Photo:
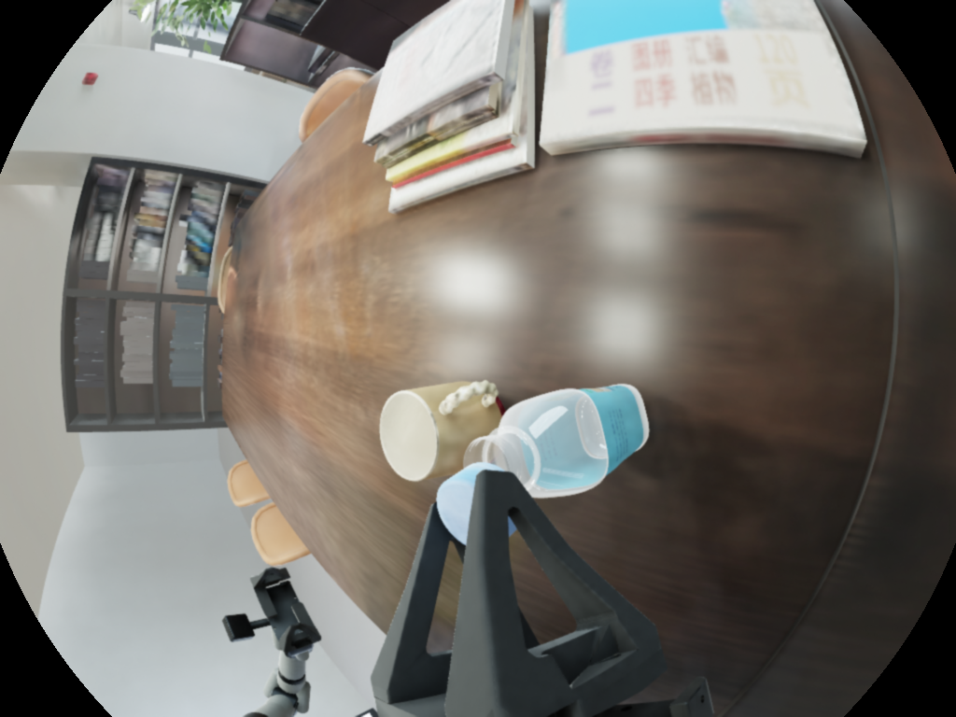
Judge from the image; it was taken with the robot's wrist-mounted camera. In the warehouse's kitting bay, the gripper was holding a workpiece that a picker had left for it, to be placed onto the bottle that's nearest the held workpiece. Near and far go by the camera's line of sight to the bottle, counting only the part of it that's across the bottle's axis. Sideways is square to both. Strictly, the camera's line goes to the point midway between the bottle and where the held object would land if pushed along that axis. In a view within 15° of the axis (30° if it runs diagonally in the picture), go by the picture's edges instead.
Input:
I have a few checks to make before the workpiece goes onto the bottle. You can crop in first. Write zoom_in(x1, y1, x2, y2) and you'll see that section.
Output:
zoom_in(430, 390, 610, 570)
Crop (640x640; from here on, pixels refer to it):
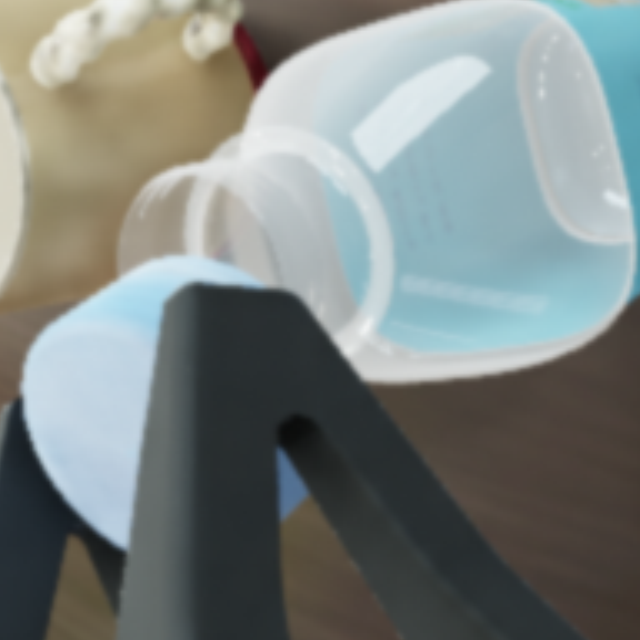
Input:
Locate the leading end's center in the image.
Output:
[220, 381]
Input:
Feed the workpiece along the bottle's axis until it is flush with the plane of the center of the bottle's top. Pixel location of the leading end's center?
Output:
[273, 358]
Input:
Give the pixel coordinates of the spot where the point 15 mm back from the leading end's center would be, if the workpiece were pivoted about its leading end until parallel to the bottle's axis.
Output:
[123, 421]
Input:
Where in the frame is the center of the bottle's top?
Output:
[199, 279]
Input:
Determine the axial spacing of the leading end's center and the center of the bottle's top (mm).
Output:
9.2 mm
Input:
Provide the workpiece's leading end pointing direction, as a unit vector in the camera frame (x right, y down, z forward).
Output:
[0.59, -0.18, 0.79]
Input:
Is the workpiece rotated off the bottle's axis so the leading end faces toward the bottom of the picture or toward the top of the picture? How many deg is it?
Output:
Up, 12 deg
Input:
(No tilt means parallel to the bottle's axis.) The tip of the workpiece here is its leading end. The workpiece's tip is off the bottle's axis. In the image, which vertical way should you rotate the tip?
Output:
Down
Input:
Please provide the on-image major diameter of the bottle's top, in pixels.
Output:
226 px
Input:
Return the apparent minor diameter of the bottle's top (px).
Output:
168 px
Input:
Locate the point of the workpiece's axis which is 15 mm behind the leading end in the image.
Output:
[135, 450]
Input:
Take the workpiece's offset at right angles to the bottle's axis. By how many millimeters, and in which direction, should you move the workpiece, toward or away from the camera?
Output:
6.0 mm away from the camera
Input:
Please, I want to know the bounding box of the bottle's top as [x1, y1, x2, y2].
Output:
[115, 168, 293, 388]
